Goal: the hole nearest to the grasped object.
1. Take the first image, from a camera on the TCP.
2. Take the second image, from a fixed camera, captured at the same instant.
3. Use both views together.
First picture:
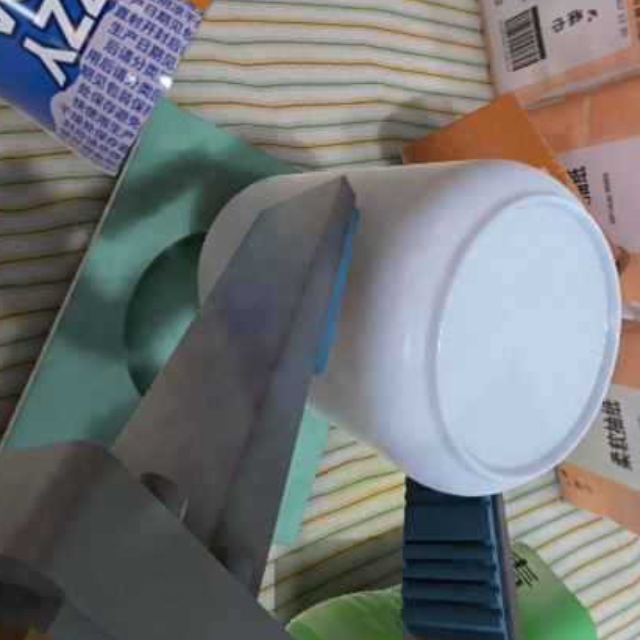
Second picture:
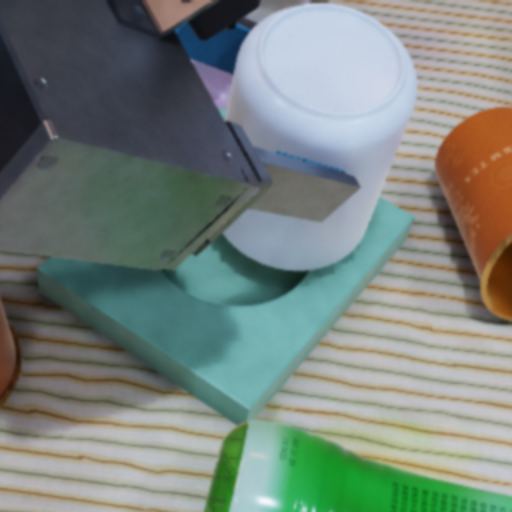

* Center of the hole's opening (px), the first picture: [226, 329]
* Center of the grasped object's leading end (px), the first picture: [289, 273]
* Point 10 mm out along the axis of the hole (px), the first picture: [236, 332]
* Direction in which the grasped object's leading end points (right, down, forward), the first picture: [-0.44, -0.06, 0.89]
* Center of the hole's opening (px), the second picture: [232, 240]
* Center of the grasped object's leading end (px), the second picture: [289, 203]
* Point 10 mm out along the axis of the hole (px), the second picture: [234, 225]
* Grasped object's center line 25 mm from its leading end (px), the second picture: [299, 171]
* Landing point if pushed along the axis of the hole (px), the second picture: [286, 219]
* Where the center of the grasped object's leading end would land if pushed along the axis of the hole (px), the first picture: [277, 273]
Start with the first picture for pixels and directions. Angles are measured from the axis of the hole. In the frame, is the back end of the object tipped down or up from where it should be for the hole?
down
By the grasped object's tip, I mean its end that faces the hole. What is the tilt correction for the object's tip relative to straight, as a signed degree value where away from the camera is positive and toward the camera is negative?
+4.1°
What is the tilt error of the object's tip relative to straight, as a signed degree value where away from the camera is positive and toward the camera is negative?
-4.1°
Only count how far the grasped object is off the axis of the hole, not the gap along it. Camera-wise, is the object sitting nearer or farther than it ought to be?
farther
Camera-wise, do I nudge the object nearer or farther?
nearer
